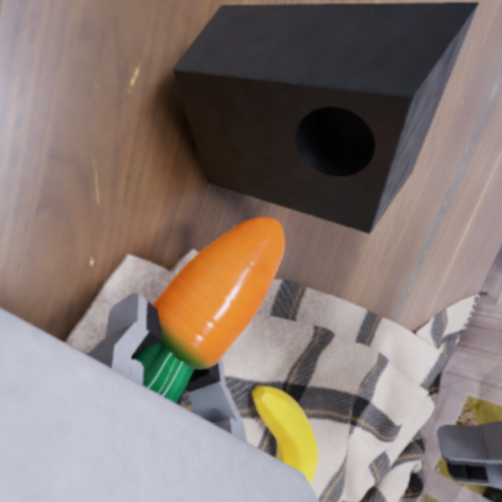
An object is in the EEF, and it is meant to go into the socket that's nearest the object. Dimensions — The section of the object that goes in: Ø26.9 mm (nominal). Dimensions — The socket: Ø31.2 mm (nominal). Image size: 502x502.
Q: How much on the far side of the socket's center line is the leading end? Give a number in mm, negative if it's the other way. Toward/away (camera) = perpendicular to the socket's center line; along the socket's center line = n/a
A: 15
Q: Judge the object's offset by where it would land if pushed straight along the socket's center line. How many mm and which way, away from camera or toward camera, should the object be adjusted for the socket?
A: 15 mm toward the camera.
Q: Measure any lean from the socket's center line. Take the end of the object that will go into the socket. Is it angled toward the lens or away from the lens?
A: Toward the lens
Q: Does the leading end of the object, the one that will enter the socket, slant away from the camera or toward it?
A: toward
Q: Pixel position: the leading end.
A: x=276, y=221
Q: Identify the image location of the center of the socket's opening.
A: x=332, y=144
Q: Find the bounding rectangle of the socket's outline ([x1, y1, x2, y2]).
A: [295, 107, 374, 176]
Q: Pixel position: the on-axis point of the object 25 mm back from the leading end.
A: x=238, y=267
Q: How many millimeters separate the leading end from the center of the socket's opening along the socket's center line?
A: 30 mm
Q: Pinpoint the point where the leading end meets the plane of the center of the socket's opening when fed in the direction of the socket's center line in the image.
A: x=314, y=168
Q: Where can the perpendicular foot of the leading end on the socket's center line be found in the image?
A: x=290, y=204
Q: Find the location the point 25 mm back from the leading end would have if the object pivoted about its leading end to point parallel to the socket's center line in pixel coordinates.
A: x=244, y=267
